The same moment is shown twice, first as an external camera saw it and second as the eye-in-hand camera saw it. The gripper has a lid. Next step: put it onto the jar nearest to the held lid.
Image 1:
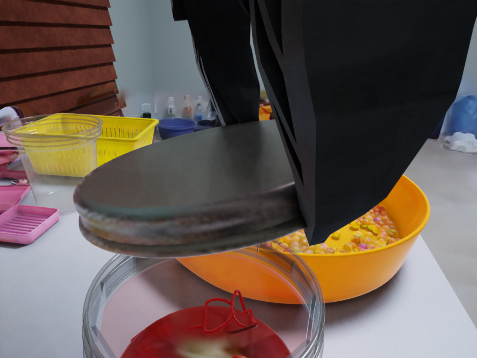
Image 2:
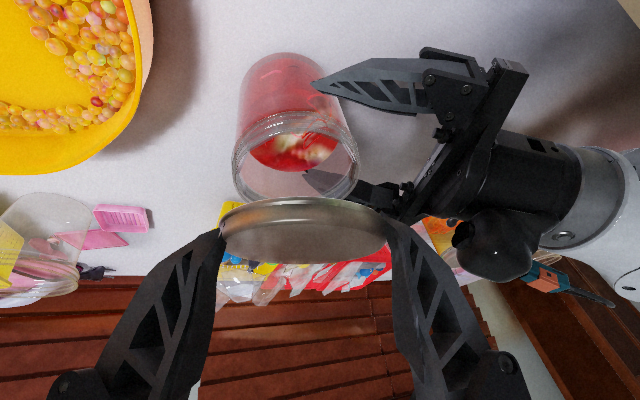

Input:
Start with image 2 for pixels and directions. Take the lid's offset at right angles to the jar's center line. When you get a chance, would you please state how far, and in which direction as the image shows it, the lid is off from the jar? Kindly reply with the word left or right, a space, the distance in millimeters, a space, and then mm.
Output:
left 1 mm

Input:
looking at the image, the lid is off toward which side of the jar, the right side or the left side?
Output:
the left side

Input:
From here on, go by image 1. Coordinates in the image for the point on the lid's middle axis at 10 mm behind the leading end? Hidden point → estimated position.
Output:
(217, 150)

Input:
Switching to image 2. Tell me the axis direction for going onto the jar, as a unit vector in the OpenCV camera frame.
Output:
[-0.16, -0.79, 0.59]

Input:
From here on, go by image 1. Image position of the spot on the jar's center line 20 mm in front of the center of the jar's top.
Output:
(208, 237)

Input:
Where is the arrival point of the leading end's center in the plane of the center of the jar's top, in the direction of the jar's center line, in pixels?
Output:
(220, 280)

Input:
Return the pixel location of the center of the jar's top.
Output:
(208, 284)

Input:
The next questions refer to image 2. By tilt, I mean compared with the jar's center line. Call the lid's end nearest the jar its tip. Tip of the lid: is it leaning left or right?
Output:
Right.

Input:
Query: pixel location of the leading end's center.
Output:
(304, 231)

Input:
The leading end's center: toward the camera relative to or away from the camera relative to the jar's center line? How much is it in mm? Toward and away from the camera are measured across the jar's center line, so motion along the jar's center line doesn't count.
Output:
5 mm toward

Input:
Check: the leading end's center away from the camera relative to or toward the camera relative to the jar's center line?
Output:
Toward

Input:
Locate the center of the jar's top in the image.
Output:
(299, 181)

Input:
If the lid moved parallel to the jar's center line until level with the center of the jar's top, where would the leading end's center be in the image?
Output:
(296, 177)

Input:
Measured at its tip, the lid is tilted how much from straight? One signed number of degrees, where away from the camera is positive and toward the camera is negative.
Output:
-11°

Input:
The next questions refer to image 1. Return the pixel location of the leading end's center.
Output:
(223, 180)

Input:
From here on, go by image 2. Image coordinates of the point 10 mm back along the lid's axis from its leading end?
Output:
(303, 249)

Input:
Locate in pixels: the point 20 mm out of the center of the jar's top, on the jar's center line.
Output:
(302, 206)

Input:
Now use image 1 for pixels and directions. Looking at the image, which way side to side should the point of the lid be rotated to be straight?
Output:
Left

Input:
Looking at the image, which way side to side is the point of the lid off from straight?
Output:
Right
